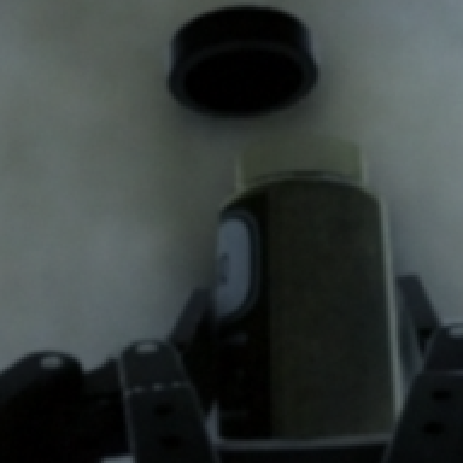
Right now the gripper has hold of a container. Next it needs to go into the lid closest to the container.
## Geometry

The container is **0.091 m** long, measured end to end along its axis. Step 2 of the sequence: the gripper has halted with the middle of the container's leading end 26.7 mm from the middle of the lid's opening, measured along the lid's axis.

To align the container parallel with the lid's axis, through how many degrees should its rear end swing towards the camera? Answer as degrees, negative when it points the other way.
0

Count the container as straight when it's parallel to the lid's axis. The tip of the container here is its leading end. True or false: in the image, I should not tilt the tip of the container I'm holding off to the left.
False

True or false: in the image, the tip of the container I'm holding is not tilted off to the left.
True

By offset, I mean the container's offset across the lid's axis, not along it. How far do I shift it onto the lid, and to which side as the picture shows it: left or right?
13.7 mm to the left

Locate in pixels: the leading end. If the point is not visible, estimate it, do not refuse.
(301, 161)

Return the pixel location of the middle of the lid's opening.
(243, 82)

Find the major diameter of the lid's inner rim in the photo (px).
119 px

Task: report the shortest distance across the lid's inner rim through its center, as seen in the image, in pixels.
62 px

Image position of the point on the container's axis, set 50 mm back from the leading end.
(307, 345)

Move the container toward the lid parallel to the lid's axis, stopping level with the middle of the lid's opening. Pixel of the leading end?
(290, 77)

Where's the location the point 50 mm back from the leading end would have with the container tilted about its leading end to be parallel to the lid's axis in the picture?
(326, 343)

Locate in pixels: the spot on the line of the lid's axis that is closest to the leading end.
(251, 166)
